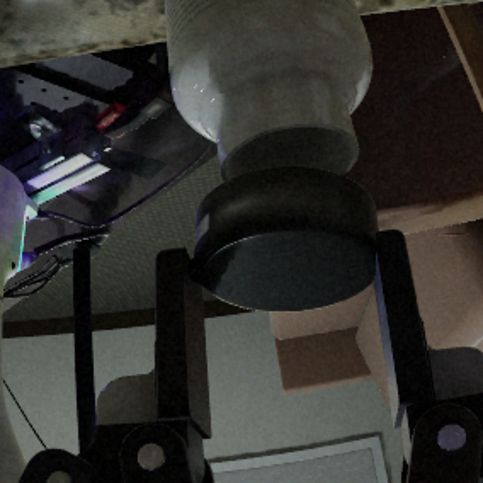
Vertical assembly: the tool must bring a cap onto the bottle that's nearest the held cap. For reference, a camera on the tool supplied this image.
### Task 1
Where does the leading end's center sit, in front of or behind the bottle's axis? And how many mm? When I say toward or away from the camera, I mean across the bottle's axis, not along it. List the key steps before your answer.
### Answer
Leading end at [286, 220], bottle at [290, 164]
Gap along the axis ≈ 11.1 mm
Pushed straight on, it lands at [278, 177]
Its miss has a component of 10.7 px away from the viewer
Scale that way ≈ 2.16 px/mm
Offset = 10.7 / 2.16 = 5.0 mm
So: behind, 5.0 mm
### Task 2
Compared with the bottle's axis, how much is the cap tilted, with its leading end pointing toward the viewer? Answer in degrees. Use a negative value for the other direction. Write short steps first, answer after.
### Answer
If it were straight, the cap would be seen about 65° from end-on
It's seen about 57° from end-on
Its rear end leans 65 - 57 = 8° toward the viewer, so its leading end points away from the viewer
So: -8
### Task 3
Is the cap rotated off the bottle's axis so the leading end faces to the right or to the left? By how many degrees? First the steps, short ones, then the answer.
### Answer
Leading end at [286, 220]
10 mm back along its center line: [288, 259]
If it were straight, that would be at [294, 261]
The difference has a component of 5.5 px to the left
At about 4.66 px/mm, that's 5.5 / 4.66 = 1.2 mm
Its rear end leans asin(1.2 / 10) = 7° that way, so its leading end points to the right
So: right, 7°
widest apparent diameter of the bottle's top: 140 px
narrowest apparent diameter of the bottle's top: 71 px
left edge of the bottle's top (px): [221, 177]
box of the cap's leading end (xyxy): [196, 164, 375, 263]
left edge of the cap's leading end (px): [198, 227]
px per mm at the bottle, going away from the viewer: 2.2
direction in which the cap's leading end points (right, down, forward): [-0.01, -0.73, 0.68]
